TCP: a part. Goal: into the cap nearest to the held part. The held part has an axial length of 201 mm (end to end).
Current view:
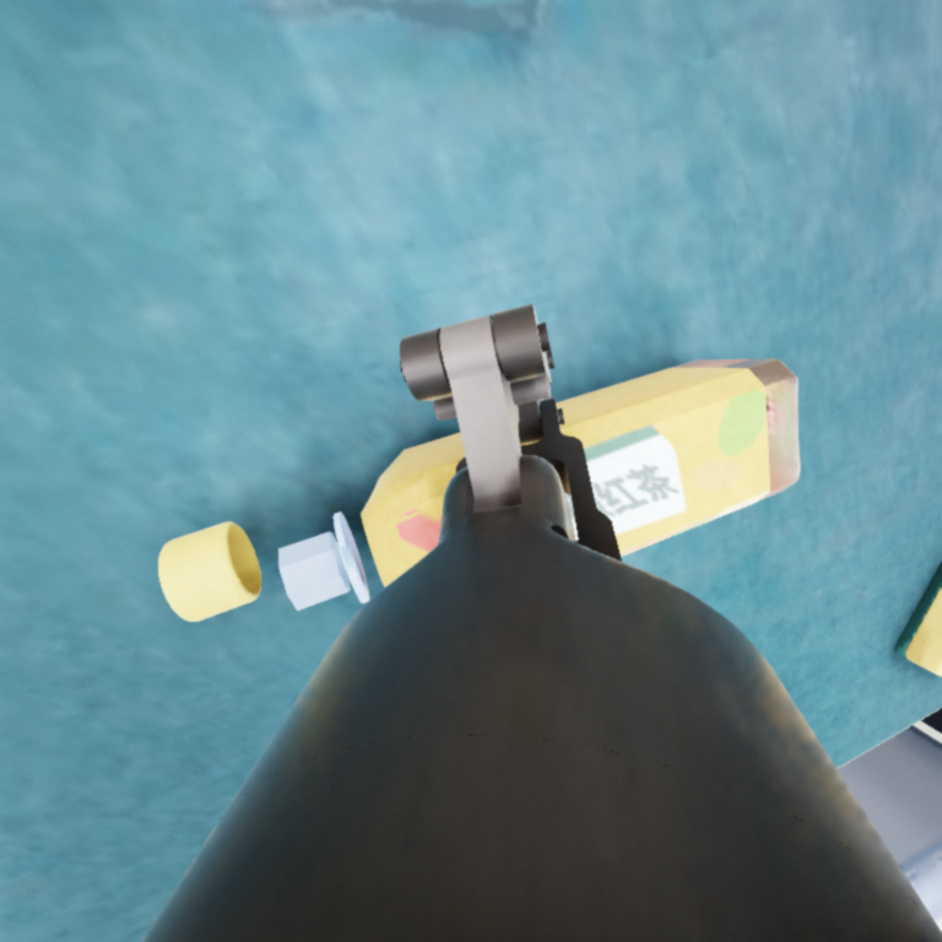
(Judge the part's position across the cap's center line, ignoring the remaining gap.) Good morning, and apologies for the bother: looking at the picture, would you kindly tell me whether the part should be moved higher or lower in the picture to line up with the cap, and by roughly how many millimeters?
Higher, by 12 mm
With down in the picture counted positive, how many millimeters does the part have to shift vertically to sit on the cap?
-12 mm
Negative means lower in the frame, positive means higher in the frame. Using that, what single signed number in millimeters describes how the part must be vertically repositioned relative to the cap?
+12 mm
